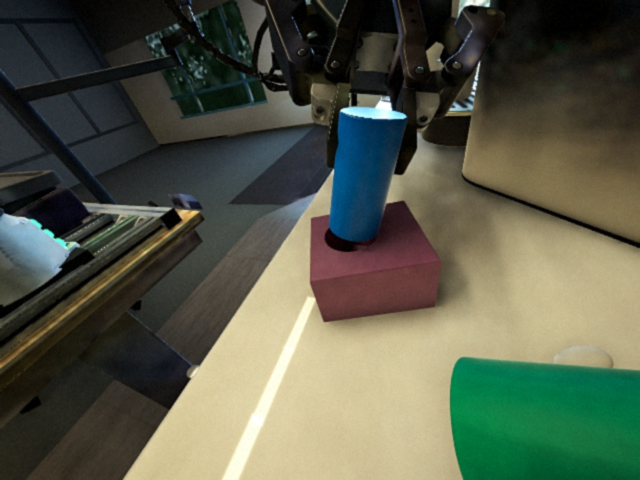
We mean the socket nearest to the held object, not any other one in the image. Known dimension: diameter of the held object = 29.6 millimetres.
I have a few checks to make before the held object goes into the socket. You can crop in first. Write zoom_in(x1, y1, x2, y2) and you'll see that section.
zoom_in(240, 110, 470, 340)
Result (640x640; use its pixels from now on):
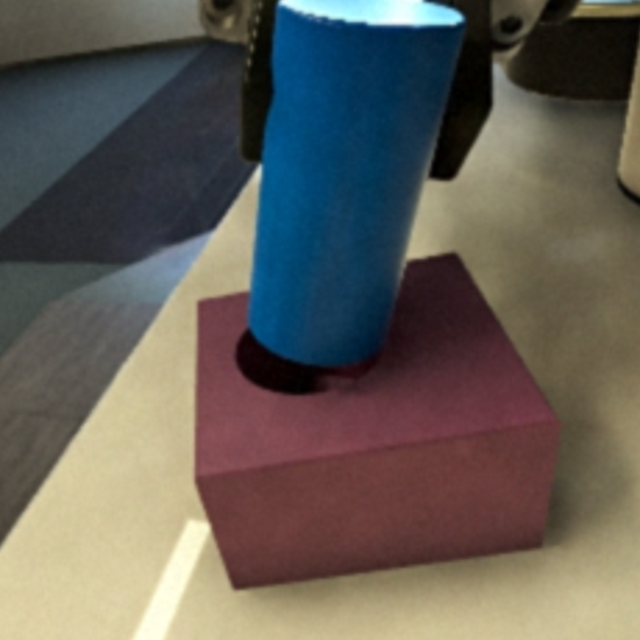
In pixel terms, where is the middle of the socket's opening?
[308, 343]
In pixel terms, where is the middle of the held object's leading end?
[316, 325]
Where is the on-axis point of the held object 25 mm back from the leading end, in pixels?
[334, 217]
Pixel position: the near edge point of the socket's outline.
[315, 393]
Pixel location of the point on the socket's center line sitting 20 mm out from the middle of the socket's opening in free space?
[296, 267]
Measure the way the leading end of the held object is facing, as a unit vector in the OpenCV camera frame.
[-0.06, 0.79, 0.61]
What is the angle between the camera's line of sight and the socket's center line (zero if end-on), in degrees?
52.1
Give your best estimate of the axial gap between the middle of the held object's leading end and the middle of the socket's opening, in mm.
6
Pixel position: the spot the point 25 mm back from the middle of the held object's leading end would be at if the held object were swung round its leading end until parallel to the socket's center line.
[300, 220]
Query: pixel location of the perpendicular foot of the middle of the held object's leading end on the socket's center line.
[304, 321]
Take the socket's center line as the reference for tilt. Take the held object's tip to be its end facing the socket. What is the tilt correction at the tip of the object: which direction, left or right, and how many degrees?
Right, 15.0°
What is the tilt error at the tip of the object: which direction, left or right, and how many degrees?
Left, 15.0°
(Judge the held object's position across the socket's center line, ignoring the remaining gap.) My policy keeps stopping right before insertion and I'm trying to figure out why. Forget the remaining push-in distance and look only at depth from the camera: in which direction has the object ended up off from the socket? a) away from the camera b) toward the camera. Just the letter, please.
b
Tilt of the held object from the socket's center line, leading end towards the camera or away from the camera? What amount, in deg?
1.5 deg towards
